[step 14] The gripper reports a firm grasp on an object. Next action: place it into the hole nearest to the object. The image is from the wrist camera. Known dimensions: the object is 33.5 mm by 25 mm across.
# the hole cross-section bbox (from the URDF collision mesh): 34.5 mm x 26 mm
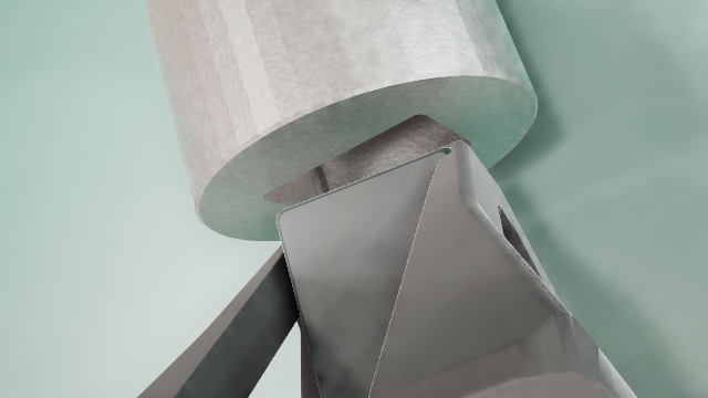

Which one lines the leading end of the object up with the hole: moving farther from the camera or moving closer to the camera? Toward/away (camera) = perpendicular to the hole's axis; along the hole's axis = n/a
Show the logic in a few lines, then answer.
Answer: Leading end at (379, 193), hole at (370, 170)
Gap along the axis ≈ 5.7 mm
Pushed straight in, it lands at (369, 165)
Its miss has a component of 4.9 px closer to the camera
Scale that way ≈ 1.9 px/mm
Offset = 4.9 / 1.9 = 2.6 mm
So: Farther
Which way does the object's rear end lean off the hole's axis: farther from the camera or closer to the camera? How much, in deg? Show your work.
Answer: Leading end at (379, 193)
10 mm back along its center line: (394, 244)
If it were straight, that would be at (396, 243)
The difference has a component of 0.1 px farther from the camera
At about 1.47 px/mm, that's 0.1 / 1.47 = 0.1 mm
Its rear end leans asin(0.1 / 10) = 1° that way, so its leading end points closer to the camera
So: 1° farther
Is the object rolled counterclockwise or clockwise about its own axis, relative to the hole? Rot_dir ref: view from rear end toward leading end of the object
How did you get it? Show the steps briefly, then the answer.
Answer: Across its leading end, its midline runs from (298, 224) to (464, 160)
Matched to the hole, that would run from (305, 227) to (460, 156)
So it's rolled about 10° clockwise
So: Clockwise
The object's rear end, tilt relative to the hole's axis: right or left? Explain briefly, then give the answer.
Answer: Leading end at (379, 193)
10 mm back along its center line: (394, 244)
If it were straight, that would be at (396, 243)
The difference has a component of 1.9 px left
At about 5.61 px/mm, that's 1.9 / 5.61 = 0.3 mm
Its rear end leans asin(0.3 / 10) = 2° that way, so its leading end points right
So: Left
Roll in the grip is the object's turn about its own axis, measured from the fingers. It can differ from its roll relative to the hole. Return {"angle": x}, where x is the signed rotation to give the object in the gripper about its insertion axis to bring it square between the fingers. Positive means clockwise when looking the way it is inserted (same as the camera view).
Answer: {"angle": -10}
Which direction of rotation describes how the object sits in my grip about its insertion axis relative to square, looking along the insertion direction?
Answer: Clockwise
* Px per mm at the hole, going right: 5.3
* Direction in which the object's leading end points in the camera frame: [-0.27, -0.91, 0.32]
